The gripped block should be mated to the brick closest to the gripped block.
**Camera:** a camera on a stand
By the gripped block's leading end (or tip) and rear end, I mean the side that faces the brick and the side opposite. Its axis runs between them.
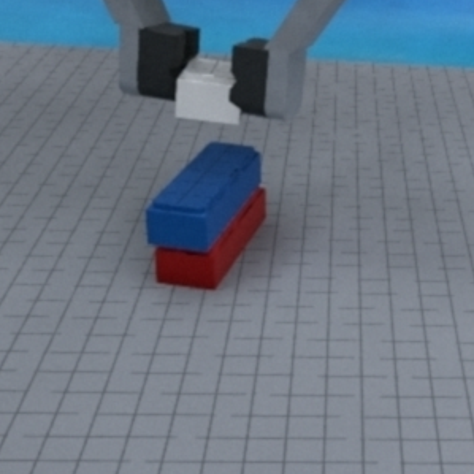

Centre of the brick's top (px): [206, 171]
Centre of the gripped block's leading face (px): [211, 111]
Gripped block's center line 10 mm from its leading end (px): [214, 73]
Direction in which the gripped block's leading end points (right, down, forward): [-0.15, 0.92, 0.36]

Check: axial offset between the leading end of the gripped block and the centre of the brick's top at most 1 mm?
No
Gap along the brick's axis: 16.0 mm
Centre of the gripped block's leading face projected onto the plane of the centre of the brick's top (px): [213, 167]

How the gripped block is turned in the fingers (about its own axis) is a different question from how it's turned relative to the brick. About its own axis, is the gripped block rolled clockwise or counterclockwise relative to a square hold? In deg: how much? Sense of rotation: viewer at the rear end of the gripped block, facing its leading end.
14 degrees counterclockwise

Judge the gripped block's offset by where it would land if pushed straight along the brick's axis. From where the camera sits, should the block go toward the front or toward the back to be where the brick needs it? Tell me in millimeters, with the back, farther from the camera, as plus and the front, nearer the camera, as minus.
-2.6 mm

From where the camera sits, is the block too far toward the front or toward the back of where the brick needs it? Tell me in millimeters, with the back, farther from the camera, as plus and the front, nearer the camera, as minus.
+2.6 mm

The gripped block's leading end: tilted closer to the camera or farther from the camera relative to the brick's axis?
Closer

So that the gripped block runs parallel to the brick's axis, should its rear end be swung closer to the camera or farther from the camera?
Closer

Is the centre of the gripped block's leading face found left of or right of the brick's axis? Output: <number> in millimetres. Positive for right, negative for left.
1.9

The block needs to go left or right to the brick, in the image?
Left

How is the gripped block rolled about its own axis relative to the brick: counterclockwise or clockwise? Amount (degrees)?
13 degrees counterclockwise

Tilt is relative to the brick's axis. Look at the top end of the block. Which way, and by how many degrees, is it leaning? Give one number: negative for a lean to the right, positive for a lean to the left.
-5°

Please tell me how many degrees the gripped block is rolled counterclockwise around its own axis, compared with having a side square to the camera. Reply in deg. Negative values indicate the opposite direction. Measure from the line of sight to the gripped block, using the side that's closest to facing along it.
-5
